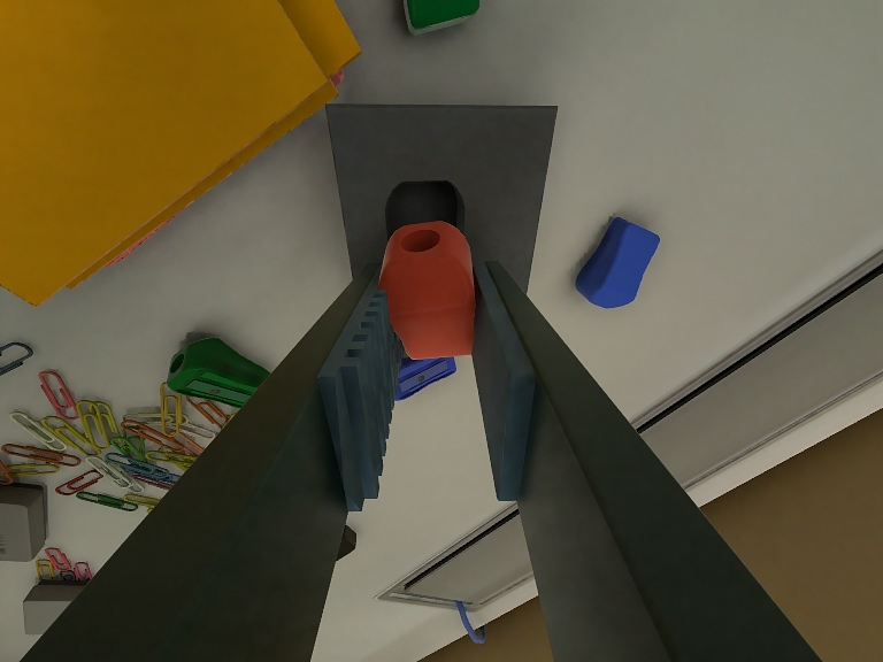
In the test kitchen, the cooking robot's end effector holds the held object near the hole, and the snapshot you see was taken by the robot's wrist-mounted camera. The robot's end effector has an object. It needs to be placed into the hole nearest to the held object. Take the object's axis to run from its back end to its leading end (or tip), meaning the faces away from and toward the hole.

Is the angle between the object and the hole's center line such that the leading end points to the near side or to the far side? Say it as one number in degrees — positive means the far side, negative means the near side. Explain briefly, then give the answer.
Leading end at x=435, y=285
10 mm back along its center line: x=434, y=313
If it were straight, that would be at x=441, y=304
The difference has a component of 6.9 px to the far side
At about 3.76 px/mm, that's 6.9 / 3.76 = 1.8 mm
Its back end leans asin(1.8 / 10) = 10° that way, so its leading end points to the near side
=> -10
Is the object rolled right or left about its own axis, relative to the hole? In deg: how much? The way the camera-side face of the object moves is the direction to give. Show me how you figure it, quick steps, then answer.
Across its leading end, its midline runs from x=397, y=289 to x=473, y=281
Matched to the hole, that would run from x=396, y=284 to x=473, y=286
So it's rolled about 10° left
=> 10 deg left
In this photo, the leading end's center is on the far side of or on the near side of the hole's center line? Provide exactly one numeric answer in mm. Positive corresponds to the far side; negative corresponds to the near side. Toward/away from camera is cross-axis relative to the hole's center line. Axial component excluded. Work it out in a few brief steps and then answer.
Leading end at x=435, y=285, hole at x=426, y=250
Gap along the axis ≈ 17.0 mm
Pushed straight in, it lands at x=427, y=260
Its miss has a component of 9.6 px to the far side
Scale that way ≈ 3.27 px/mm
Offset = 9.6 / 3.27 = 2.9 mm
=> 2.9
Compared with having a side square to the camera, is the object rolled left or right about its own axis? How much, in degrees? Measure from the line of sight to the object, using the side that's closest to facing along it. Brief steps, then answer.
Across its leading end, its midline runs from x=397, y=289 to x=473, y=281
Square to the camera, that would run from x=396, y=284 to x=473, y=286
So it's rolled about 11° left
=> 11 deg left
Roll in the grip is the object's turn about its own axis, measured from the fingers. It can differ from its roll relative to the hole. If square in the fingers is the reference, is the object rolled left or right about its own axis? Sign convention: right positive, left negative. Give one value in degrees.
-8
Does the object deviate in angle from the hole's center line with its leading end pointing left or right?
right
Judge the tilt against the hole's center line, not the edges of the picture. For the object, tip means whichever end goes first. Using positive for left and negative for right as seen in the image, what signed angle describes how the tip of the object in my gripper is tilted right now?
-13°
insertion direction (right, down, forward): [-0.16, -0.55, 0.82]
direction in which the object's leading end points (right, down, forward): [0.01, -0.74, 0.68]
